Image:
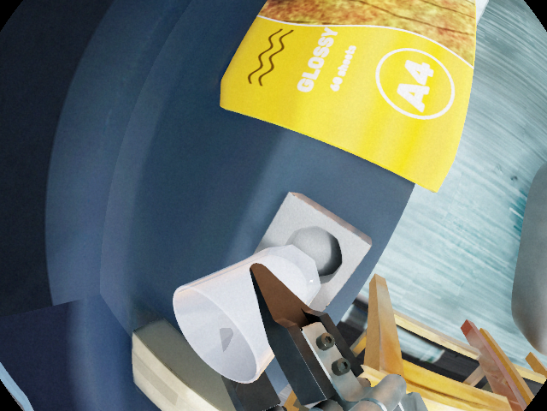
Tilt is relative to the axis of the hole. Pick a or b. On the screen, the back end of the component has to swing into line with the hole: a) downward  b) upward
b
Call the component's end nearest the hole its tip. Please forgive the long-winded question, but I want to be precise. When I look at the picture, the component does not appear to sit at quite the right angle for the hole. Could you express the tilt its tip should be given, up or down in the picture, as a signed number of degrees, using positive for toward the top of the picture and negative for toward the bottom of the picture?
-10°
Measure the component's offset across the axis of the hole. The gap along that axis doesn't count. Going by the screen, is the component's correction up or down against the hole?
The correction is up on the screen.
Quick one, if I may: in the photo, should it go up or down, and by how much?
Up, 5.1 mm
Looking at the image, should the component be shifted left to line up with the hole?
No
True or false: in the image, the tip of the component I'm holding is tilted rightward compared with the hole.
True
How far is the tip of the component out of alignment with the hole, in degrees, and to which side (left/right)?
9 degrees, right
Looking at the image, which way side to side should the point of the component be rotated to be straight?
Left
